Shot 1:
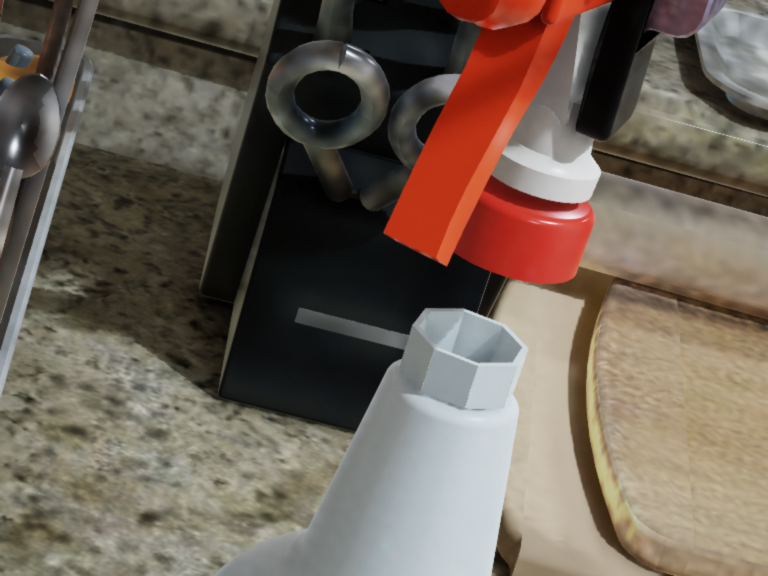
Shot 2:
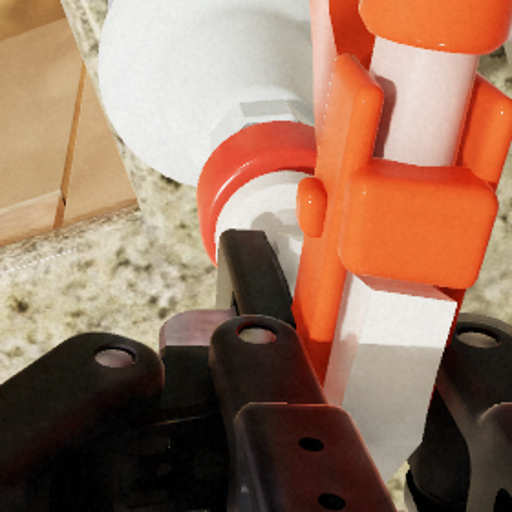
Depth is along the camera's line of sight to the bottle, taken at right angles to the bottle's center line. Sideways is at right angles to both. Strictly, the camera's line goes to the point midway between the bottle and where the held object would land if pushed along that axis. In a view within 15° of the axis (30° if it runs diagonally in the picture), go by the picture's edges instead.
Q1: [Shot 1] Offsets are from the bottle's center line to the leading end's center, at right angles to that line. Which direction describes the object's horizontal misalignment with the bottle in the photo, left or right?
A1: Right
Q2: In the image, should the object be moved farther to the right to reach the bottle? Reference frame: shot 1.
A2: No
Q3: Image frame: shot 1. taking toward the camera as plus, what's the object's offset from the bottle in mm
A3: +4.5 mm
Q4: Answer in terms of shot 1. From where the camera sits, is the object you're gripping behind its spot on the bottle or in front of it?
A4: In front
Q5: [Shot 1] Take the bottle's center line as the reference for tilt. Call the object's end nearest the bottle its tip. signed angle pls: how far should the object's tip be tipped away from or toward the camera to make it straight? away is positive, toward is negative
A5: +2°
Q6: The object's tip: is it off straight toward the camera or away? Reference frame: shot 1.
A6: Toward, by 2°.
